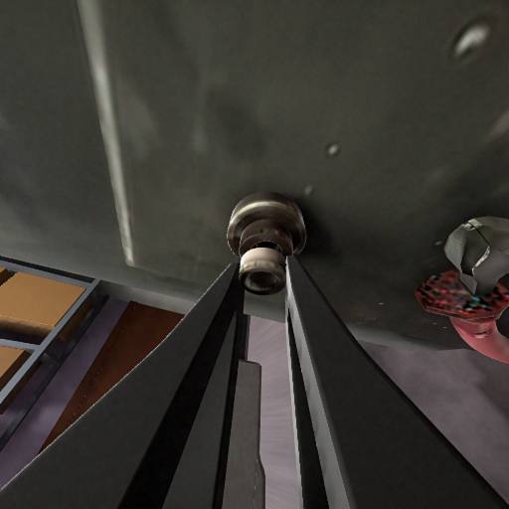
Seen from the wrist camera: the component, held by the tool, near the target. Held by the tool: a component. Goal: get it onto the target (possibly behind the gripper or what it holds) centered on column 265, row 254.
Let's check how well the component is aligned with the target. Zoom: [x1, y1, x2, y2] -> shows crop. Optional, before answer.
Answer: [200, 190, 320, 310]
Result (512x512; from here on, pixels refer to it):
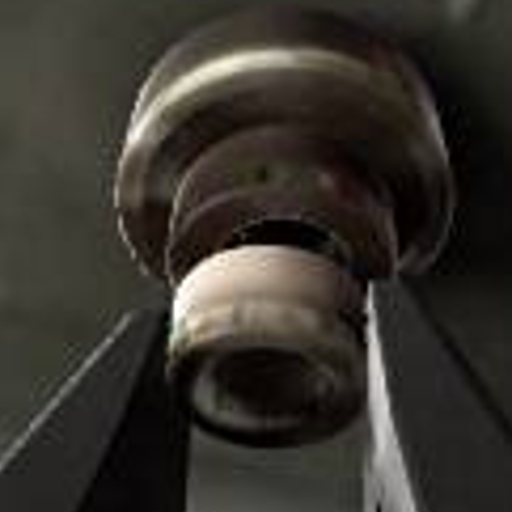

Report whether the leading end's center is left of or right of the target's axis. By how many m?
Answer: Left, 0.0007 m

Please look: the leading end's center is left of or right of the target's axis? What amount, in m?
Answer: Left, 0.0007 m

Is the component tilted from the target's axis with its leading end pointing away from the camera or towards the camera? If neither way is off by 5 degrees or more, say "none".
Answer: none

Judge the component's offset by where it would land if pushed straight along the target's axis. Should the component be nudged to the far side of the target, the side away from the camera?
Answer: No

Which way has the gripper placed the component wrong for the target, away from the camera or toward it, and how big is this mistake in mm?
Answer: Away from the camera, 2.9 mm.
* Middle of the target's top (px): (281, 277)
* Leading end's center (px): (272, 309)
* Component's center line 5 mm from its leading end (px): (269, 356)
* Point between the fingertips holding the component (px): (271, 345)
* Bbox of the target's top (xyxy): [165, 185, 399, 350]
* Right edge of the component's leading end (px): (369, 313)
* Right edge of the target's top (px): (399, 279)
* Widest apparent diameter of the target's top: 234 px
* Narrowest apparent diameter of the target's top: 164 px
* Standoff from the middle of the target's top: 0.0009 m
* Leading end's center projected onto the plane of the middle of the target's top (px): (272, 301)
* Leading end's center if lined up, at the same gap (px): (280, 285)
